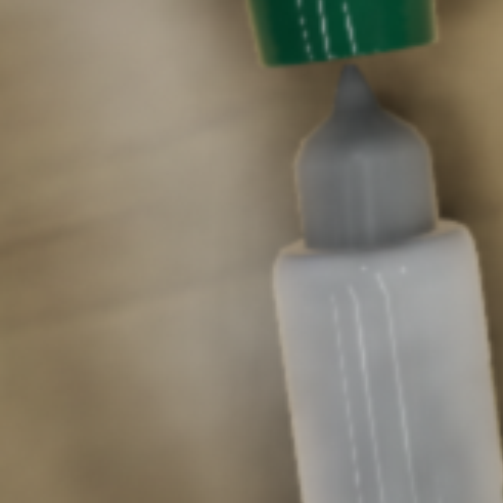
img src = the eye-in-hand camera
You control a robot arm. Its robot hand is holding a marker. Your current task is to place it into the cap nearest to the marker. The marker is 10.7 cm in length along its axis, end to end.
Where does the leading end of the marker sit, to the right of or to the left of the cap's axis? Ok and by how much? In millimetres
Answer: Left, 0.2 mm

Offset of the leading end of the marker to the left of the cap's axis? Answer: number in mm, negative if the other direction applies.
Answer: 0.2

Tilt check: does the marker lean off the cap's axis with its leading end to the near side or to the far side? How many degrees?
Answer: Far side, 0.6°
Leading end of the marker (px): x=349, y=64
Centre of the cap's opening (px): x=350, y=54
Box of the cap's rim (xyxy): [269, 43, 429, 66]
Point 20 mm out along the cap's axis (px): x=384, y=283
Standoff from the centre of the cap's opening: 0.9 mm
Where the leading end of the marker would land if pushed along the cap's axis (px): x=348, y=54
